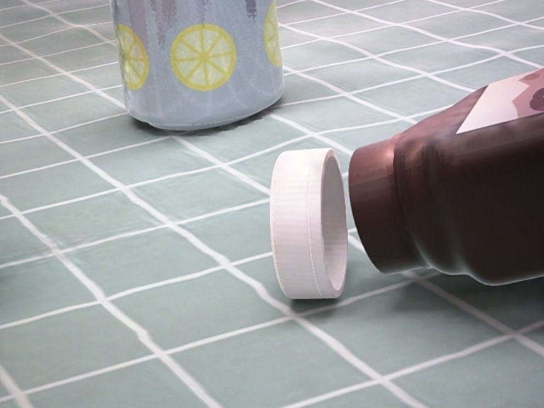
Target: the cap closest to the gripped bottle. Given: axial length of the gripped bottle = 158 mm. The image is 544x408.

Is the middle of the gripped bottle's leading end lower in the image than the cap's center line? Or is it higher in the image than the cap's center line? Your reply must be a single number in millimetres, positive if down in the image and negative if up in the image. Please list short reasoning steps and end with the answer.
Leading end at (376, 210), cap at (334, 223)
Gap along the axis ≈ 11.6 mm
Pushed straight in, it lands at (333, 212)
Its miss has a component of 10.9 px up in the image
Scale that way ≈ 3.68 px/mm
Offset = 10.9 / 3.68 = 3.0 mm
Answer: -3.0

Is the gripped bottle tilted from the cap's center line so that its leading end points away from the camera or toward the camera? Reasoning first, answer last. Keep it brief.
If it were straight, the gripped bottle would be seen about 81° from end-on
It's seen about 69° from end-on
Its rear end leans 81 - 69 = 12° toward the camera, so its leading end points away from the camera
Answer: Away

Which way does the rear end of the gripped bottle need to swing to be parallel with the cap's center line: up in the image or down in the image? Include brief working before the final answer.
Leading end at (376, 210)
30 mm back along its center line: (480, 185)
If it were straight, that would be at (488, 205)
The difference has a component of 20.1 px up in the image
At about 3.8 px/mm, that's 20.1 / 3.8 = 5.3 mm
Its rear end leans asin(5.3 / 30) = 10° that way, so its leading end points down in the image
Answer: Down
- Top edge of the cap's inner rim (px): (331, 155)
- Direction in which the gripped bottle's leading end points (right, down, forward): [-0.88, 0.22, 0.42]
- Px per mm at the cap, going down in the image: 3.7
